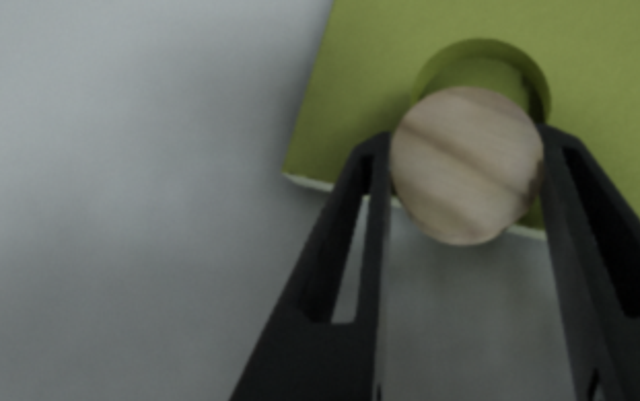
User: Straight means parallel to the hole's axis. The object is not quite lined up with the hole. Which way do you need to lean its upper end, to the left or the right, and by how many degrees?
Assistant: To the left, 4°
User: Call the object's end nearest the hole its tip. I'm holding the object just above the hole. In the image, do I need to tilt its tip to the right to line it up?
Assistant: Yes
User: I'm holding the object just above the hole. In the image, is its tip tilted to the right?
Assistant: No
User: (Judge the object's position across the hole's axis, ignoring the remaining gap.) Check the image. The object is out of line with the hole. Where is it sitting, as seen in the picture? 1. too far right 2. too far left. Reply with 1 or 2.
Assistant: 2
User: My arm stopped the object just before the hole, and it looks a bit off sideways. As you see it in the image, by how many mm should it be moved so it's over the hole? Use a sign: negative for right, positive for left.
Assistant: -4.3 mm
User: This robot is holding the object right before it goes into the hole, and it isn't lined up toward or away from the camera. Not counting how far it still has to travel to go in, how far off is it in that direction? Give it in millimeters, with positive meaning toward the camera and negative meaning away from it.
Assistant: +22.1 mm
